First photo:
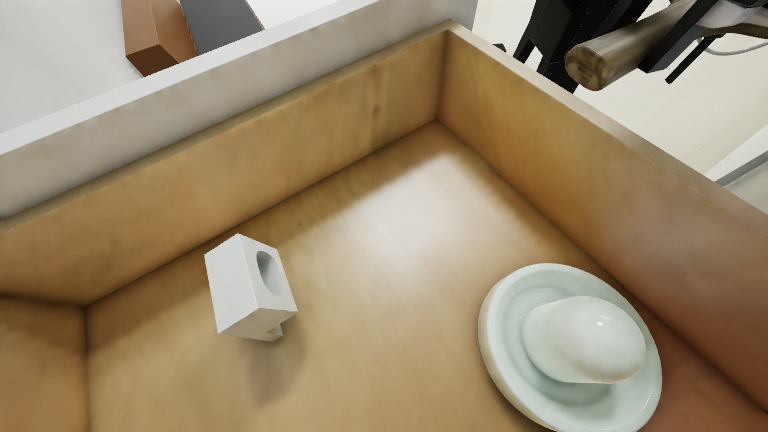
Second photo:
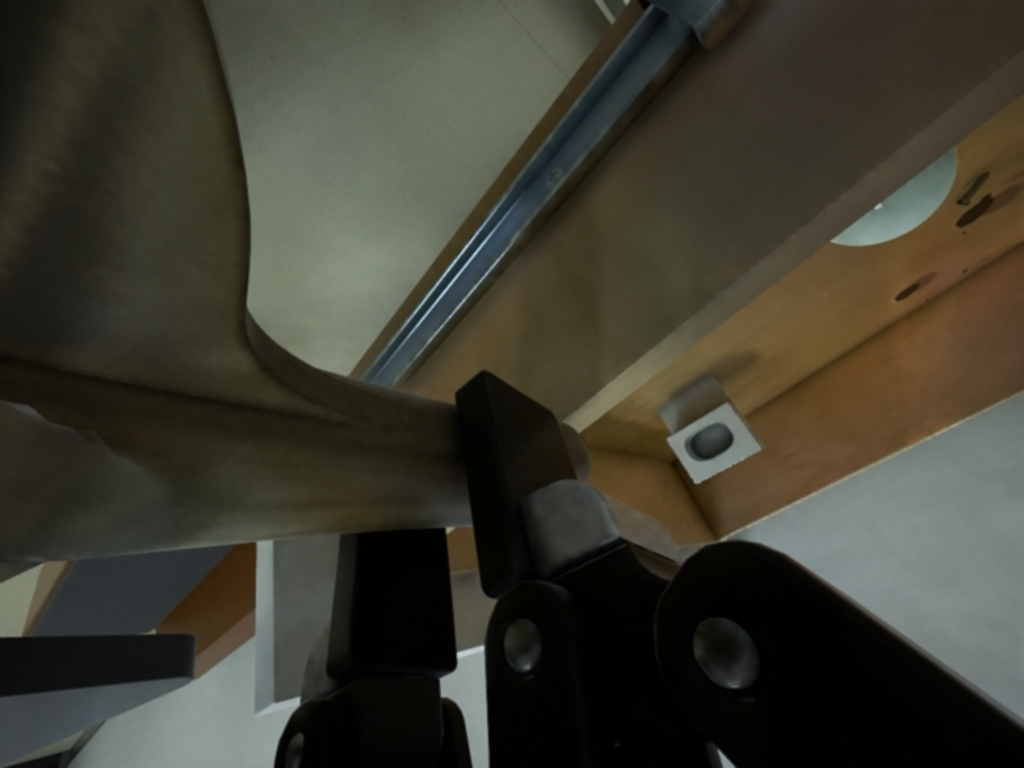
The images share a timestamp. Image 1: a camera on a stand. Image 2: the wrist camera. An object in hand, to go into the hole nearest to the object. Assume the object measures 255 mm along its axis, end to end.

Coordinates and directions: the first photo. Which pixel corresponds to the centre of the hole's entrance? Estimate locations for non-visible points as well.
(270, 272)
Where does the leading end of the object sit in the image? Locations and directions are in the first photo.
(584, 69)
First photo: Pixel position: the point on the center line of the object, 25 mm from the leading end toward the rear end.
(619, 52)
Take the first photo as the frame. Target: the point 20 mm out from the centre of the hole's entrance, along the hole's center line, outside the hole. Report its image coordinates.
(296, 256)
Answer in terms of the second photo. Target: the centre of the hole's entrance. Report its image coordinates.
(708, 441)
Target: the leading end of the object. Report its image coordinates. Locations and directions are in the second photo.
(537, 474)
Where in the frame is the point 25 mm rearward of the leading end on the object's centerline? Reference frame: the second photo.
(481, 470)
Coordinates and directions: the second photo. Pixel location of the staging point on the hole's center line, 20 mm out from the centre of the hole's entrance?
(702, 442)
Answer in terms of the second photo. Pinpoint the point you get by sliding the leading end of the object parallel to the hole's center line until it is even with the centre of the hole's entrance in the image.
(703, 442)
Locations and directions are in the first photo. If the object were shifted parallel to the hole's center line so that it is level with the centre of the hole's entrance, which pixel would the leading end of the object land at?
(270, 269)
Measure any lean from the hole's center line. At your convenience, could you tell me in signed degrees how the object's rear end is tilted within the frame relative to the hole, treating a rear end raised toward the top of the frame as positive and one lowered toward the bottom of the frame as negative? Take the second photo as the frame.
+8°
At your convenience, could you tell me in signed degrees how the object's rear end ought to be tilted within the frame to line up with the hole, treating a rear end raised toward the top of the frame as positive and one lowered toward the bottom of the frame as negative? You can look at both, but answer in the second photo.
-8°
